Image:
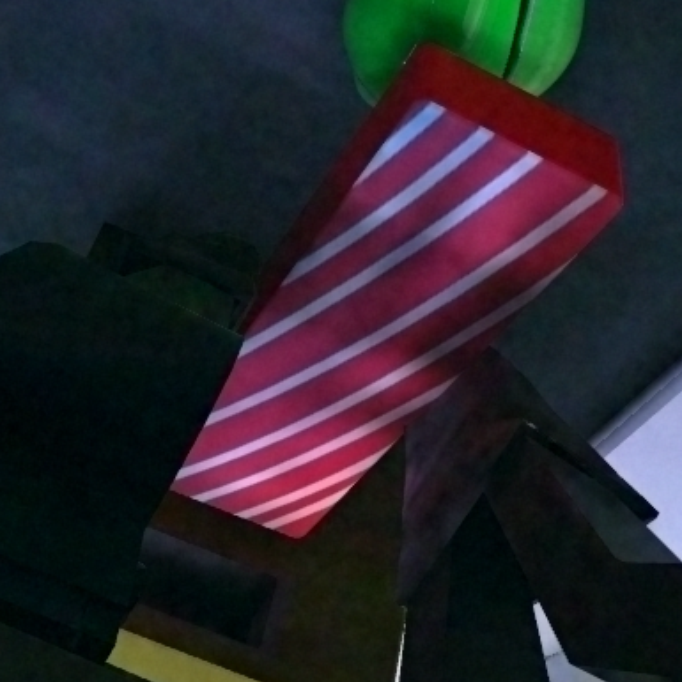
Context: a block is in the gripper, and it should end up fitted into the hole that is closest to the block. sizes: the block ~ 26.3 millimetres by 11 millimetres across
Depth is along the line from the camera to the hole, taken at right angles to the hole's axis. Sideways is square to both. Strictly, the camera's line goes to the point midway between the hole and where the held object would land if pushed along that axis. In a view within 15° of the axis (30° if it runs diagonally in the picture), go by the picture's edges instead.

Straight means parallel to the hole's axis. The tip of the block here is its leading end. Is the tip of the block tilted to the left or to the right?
The tip is tilted to the left.
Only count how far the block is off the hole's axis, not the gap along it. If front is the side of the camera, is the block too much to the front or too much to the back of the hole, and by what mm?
Too much to the back, 10 mm.
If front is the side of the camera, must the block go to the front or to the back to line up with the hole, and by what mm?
To the front, 10 mm.
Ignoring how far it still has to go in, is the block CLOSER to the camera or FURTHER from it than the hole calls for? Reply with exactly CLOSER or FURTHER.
FURTHER
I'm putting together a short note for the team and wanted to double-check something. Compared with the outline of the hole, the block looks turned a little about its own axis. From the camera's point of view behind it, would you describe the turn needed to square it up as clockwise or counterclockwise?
Clockwise
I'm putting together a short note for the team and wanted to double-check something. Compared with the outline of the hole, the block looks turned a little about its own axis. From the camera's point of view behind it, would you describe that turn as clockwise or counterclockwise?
Counterclockwise
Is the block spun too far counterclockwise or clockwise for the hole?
Counterclockwise
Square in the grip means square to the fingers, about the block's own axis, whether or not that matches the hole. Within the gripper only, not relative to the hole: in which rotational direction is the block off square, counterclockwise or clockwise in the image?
Counterclockwise
